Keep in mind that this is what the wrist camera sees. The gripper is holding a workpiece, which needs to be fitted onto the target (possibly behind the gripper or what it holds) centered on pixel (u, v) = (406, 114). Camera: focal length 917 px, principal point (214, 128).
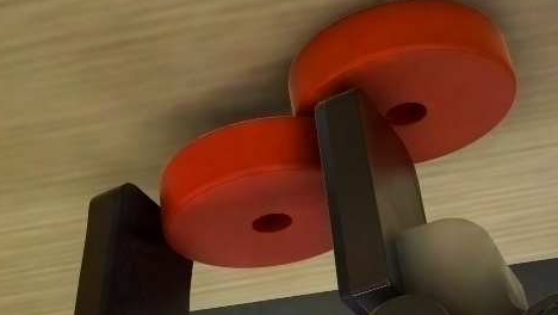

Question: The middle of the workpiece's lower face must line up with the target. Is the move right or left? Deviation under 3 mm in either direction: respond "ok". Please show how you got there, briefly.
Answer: Leading end at (263, 173), target at (406, 114)
Gap along the axis ≈ 1.4 mm
Pushed straight on, it lands at (262, 166)
Its miss has a component of 150.7 px left
Scale that way ≈ 5.98 px/mm
Offset = 150.7 / 5.98 = 25.2 mm
Answer: Right

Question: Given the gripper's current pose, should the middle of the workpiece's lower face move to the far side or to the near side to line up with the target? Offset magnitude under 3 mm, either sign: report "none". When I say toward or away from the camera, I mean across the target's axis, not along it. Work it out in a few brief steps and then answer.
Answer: Leading end at (263, 173), target at (406, 114)
Gap along the axis ≈ 1.4 mm
Pushed straight on, it lands at (262, 166)
Its miss has a component of 25.4 px to the far side
Scale that way ≈ 3.0 px/mm
Offset = 25.4 / 3.0 = 8.5 mm
Answer: Near side

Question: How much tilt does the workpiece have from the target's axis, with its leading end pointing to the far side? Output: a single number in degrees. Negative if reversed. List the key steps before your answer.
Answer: If it were straight, the workpiece would be seen about 61° from end-on
It's seen about 60° from end-on
Its rear end leans 61 - 60 = 1° to the near side, so its leading end points to the far side
Answer: 1

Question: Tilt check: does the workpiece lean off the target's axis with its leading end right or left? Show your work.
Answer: Leading end at (263, 173)
10 mm back along its center line: (272, 224)
If it were straight, that would be at (270, 225)
The difference has a component of 1.6 px right
At about 5.97 px/mm, that's 1.6 / 5.97 = 0.3 mm
Its rear end leans asin(0.3 / 10) = 2° that way, so its leading end points left
Answer: Left
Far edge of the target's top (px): (408, 167)
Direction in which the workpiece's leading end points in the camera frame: [-0.11, -0.83, 0.54]
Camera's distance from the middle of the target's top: 15.3 cm
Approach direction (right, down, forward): [-0.09, -0.84, 0.53]
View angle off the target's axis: 59 degrees
